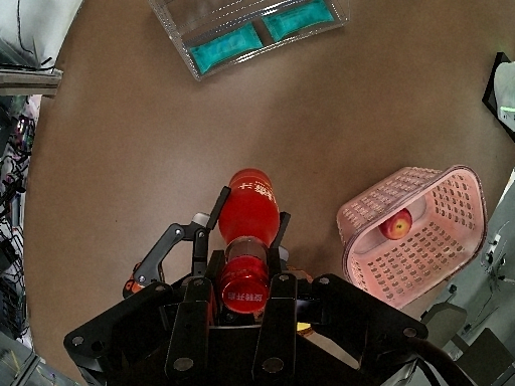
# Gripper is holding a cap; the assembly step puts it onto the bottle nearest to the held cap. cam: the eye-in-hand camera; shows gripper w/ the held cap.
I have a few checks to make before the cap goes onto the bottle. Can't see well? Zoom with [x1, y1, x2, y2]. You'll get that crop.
[200, 230, 310, 340]
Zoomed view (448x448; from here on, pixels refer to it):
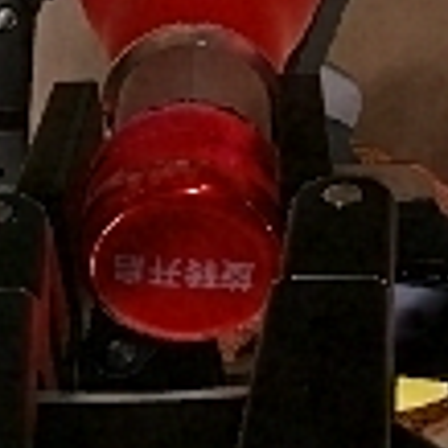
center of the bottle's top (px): (191, 169)
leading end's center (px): (187, 187)
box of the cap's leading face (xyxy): [88, 103, 286, 263]
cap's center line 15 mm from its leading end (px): (184, 252)
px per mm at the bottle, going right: 7.0
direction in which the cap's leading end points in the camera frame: [-0.01, -0.29, 0.96]
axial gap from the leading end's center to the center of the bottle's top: 2.2 mm
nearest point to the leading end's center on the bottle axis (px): (191, 178)
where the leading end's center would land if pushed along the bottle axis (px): (187, 178)
